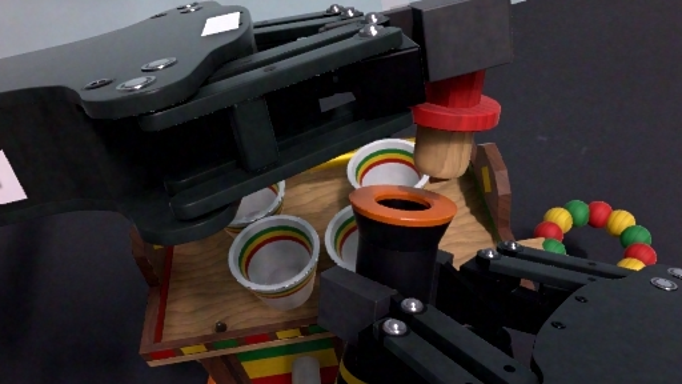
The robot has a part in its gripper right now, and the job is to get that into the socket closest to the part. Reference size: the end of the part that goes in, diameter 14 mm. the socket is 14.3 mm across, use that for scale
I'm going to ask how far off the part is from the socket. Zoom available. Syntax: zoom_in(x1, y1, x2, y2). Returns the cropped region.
zoom_in(340, 40, 530, 230)
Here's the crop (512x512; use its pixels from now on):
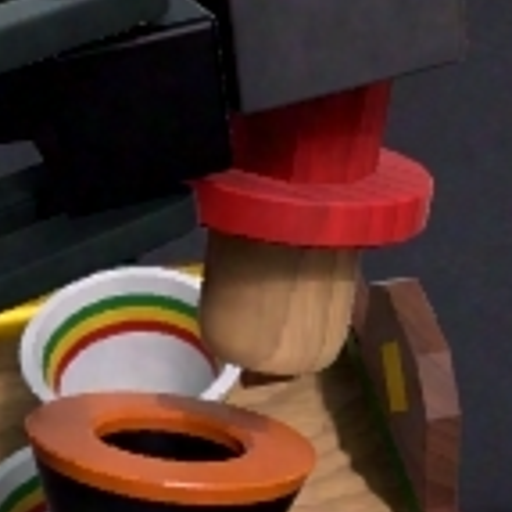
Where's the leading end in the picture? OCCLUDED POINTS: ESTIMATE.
[267, 349]
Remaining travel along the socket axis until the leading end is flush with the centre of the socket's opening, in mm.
8.9 mm
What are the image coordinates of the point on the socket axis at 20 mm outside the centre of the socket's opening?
[195, 225]
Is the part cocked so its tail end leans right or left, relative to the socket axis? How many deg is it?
right, 1°
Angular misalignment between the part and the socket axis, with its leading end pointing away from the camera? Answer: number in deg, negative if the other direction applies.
8
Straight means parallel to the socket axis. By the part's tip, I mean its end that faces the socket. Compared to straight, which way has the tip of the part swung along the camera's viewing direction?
Away from the camera
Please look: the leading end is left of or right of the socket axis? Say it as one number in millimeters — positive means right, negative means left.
8.0
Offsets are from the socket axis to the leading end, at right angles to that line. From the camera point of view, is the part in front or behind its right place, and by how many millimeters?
Behind, 1.7 mm
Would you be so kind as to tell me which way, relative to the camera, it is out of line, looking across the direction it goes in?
Away from the camera
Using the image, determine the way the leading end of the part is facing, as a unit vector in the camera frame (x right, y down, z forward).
[-0.07, 0.90, 0.43]
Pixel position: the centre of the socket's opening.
[170, 433]
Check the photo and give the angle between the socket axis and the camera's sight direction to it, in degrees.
72°
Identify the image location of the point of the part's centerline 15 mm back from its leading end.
[291, 194]
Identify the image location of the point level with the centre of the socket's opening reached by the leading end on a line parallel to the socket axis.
[254, 439]
